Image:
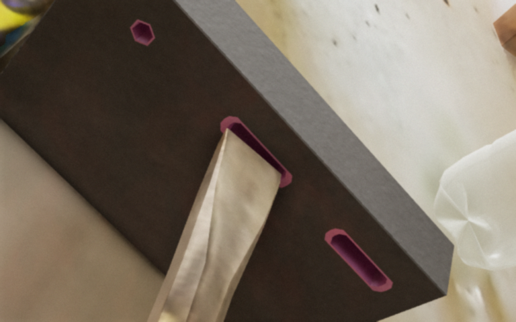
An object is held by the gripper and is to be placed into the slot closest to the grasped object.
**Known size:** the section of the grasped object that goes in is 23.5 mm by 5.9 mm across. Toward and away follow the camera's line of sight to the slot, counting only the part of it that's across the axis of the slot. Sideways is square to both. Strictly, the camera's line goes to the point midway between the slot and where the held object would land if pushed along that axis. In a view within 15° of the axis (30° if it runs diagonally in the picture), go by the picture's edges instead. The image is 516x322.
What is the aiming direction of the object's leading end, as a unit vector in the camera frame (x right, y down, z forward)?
[0.25, -0.64, 0.73]

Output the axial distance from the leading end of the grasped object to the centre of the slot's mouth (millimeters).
3.8

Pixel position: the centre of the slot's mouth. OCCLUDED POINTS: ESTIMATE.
[256, 152]

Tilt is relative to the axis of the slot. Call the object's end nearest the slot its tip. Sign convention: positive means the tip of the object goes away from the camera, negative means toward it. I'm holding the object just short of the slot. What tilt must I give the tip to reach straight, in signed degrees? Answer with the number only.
3

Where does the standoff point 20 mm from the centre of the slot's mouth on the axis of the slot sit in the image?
[232, 188]

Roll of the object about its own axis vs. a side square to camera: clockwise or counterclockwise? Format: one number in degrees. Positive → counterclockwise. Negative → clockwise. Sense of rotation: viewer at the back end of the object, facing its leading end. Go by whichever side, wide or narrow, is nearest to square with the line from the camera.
-25

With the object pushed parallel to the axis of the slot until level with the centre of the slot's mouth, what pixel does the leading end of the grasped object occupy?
[258, 145]

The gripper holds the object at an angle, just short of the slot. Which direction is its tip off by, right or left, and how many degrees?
Left, 8 degrees

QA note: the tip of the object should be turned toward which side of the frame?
Right

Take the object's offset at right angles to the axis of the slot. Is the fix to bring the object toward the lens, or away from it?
Away from the lens, 2.9 mm.

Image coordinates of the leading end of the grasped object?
[254, 152]

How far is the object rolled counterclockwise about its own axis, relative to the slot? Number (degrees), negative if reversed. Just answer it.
+1

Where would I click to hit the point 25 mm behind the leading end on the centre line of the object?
[232, 207]
